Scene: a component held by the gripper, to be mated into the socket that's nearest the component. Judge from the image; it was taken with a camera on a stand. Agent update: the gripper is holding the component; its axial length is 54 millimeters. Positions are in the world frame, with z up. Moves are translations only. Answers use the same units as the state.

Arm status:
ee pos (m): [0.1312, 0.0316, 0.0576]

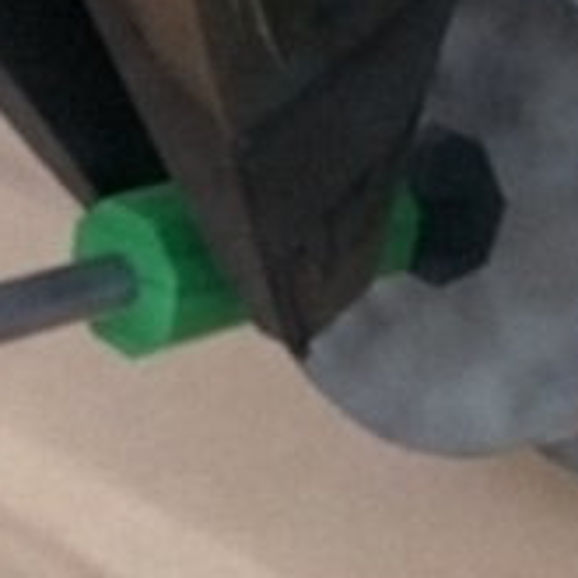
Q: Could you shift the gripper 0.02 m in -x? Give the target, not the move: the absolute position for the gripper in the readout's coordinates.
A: [0.1112, 0.0316, 0.0576]
